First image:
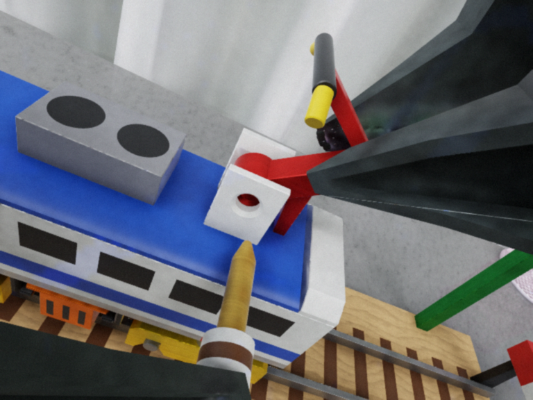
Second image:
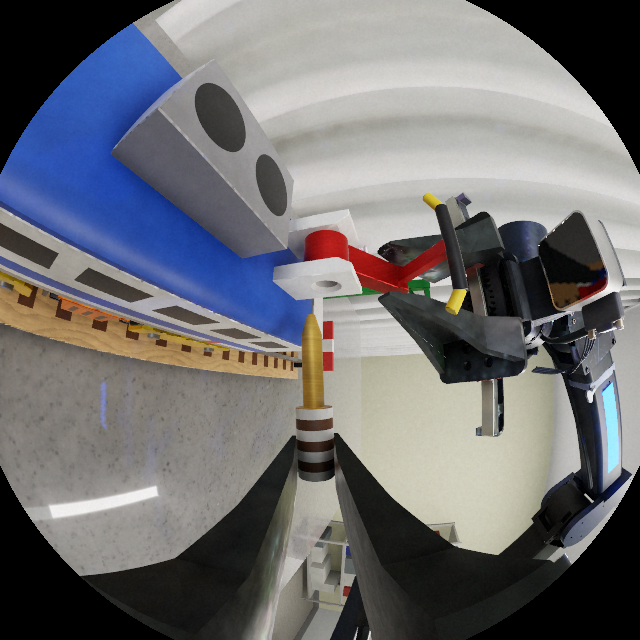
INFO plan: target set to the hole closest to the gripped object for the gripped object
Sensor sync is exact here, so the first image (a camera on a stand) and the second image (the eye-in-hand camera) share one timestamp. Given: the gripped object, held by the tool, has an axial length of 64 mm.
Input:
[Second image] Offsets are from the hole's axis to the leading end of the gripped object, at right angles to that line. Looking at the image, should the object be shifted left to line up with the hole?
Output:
No
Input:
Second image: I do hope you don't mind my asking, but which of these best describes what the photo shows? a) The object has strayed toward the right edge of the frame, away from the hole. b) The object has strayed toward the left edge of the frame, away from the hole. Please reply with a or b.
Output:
b
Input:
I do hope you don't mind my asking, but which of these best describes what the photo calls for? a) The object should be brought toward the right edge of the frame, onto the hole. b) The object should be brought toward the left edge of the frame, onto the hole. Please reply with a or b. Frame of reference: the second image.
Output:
a
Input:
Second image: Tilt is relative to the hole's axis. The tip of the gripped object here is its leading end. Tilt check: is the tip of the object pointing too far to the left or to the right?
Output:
left
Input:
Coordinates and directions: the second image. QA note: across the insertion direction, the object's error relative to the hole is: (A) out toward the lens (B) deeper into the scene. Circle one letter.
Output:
B
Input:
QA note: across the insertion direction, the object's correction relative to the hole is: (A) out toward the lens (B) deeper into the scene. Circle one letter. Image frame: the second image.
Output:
A
